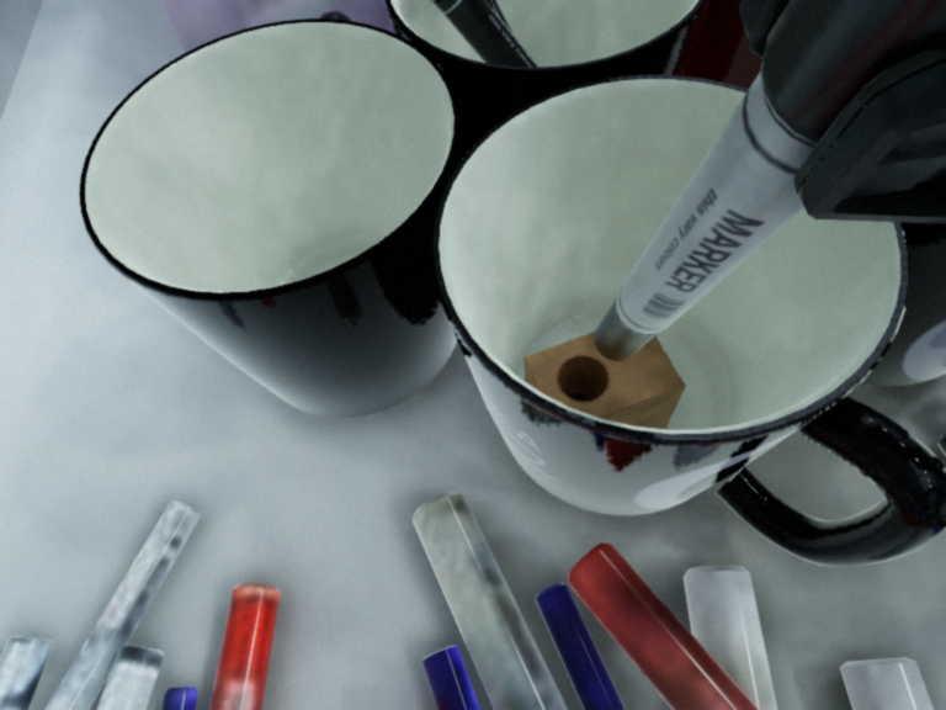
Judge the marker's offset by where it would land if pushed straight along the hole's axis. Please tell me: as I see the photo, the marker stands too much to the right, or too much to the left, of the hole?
Too much to the right
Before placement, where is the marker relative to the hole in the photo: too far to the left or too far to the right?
It's too far to the right.
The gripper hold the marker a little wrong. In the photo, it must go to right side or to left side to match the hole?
Left side
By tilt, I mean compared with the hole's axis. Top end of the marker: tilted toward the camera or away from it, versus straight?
Toward
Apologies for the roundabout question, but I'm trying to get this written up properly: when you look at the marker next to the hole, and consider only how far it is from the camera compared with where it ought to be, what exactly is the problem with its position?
It's too close to the camera
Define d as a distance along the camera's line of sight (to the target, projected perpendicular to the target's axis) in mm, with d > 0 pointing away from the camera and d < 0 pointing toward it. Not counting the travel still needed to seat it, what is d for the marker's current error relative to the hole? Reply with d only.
-3.5
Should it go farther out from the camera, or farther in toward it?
Farther out from the camera, 3.5 mm.
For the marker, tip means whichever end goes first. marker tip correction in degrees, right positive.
7
